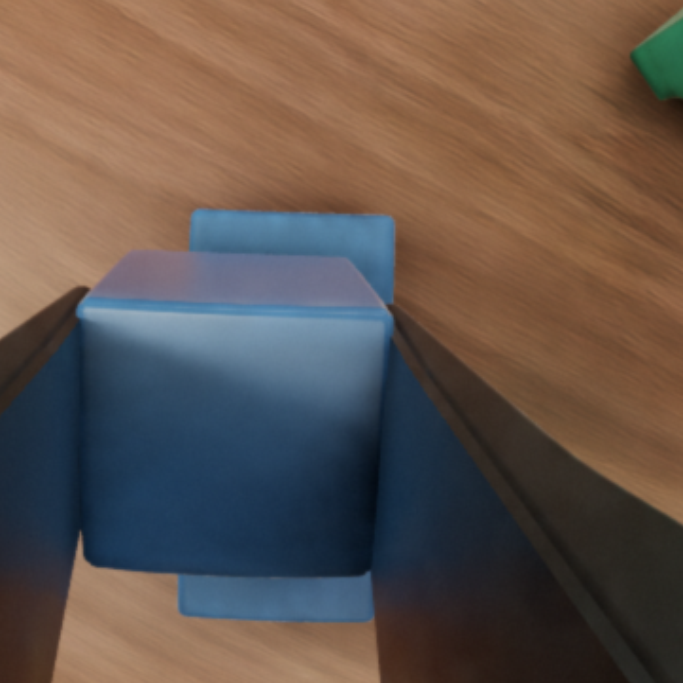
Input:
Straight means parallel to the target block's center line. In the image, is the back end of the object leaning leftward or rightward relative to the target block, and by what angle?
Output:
Rightward, 1.5°

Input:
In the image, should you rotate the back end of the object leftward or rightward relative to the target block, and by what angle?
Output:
Leftward, 1.5°

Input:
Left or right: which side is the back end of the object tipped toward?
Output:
Right

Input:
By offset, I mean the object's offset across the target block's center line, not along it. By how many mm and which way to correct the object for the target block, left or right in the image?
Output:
7 mm right

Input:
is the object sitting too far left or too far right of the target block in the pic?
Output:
too far left

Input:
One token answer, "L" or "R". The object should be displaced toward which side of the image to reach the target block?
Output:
R

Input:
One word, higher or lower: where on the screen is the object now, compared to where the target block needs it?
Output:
higher

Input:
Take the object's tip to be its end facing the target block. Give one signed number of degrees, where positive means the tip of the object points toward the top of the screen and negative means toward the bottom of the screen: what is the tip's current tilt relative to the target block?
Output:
10.9

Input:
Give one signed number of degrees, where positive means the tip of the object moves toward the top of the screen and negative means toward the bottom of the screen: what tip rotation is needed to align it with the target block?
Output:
-10.9
